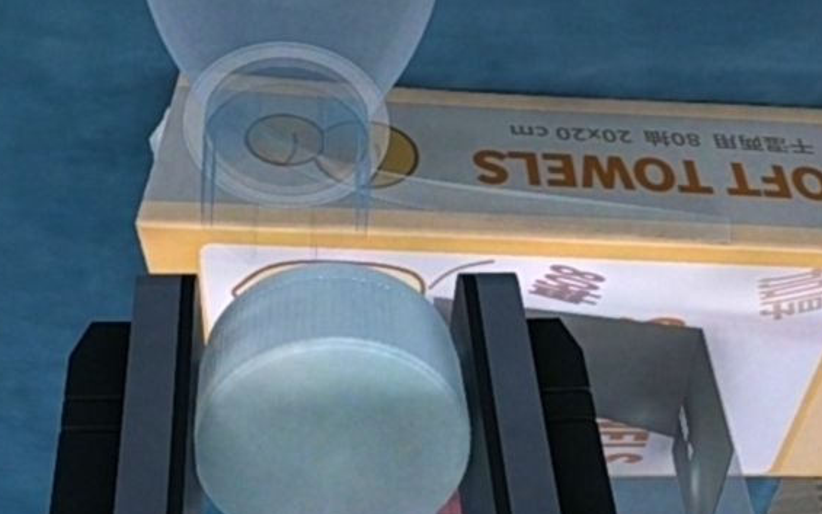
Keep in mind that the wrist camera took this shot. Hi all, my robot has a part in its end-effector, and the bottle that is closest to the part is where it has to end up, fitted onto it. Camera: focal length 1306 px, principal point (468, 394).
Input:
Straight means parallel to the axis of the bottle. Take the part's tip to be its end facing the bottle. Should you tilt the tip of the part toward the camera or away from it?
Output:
toward

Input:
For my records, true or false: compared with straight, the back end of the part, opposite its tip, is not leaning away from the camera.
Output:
True

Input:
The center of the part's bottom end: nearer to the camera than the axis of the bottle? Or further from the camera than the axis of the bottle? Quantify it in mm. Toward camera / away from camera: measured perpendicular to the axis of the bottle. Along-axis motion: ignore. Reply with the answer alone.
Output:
nearer, 9.2 mm

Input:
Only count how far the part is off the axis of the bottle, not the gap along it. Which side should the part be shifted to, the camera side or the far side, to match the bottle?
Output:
The far side, 9.2 mm.
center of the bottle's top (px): (285, 209)
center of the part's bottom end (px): (330, 369)
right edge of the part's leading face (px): (455, 368)
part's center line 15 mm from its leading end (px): (334, 446)
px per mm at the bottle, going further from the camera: 5.1
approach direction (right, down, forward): [-0.07, -0.78, 0.62]
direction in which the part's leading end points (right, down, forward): [-0.11, -0.60, 0.79]
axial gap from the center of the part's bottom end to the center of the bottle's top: 37.8 mm
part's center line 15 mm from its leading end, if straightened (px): (331, 469)
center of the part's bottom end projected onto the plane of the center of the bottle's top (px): (328, 161)
